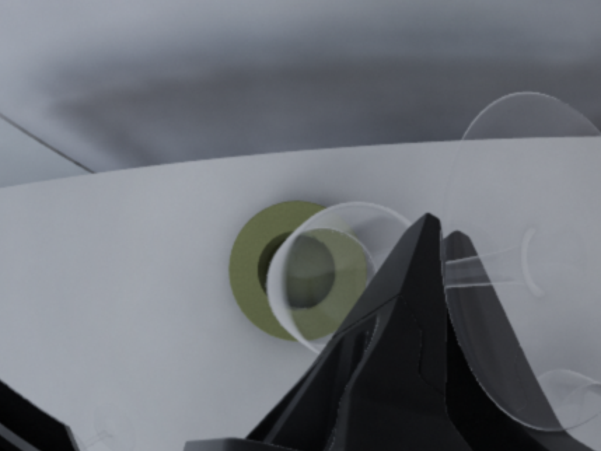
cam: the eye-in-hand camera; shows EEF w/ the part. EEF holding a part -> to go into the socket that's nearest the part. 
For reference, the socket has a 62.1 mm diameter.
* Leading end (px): (324,286)
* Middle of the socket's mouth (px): (295,270)
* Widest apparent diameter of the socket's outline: 80 px
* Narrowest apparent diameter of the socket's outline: 77 px
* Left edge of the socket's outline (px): (257,268)
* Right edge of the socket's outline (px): (335,272)
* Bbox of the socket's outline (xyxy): [257, 231, 335, 310]
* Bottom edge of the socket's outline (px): (295,310)
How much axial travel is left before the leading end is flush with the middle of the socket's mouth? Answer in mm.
Can't tell exactly when looking along the axis: about 108 to 139 mm. A look from the side would help.
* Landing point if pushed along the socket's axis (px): (335,284)
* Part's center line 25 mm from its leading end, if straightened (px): (319,287)
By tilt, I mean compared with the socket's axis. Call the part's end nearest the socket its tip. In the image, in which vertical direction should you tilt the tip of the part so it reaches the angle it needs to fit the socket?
Up
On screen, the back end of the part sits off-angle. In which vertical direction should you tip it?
Down
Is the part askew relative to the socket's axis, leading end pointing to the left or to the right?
Left
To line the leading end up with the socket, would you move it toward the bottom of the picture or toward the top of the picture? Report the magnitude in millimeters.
9.5 mm up
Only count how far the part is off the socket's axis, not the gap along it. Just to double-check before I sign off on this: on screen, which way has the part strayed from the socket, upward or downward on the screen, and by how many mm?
Downward, 9.5 mm
